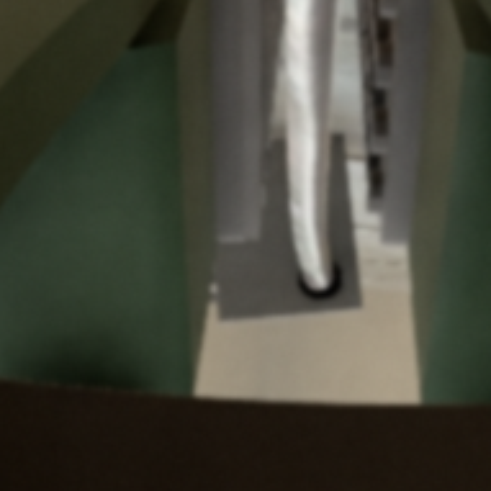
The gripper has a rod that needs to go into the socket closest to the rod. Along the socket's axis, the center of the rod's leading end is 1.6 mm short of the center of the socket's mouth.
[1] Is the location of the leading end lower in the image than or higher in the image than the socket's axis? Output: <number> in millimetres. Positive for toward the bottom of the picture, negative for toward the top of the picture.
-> -1
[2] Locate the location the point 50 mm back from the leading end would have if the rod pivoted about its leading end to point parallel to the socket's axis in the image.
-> (316, 262)
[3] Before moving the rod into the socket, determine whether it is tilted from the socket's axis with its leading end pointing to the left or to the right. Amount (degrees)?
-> left, 1°
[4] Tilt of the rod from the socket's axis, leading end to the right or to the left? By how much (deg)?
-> left, 1°
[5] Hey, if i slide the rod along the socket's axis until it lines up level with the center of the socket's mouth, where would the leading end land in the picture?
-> (318, 275)
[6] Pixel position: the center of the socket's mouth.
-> (320, 278)
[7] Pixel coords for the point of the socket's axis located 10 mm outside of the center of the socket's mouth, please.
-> (320, 276)
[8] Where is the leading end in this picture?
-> (318, 275)
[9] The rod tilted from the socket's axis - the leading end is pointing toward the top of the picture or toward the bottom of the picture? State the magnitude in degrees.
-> down, 11°
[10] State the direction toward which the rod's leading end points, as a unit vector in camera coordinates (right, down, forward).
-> [0.01, 0.50, 0.86]
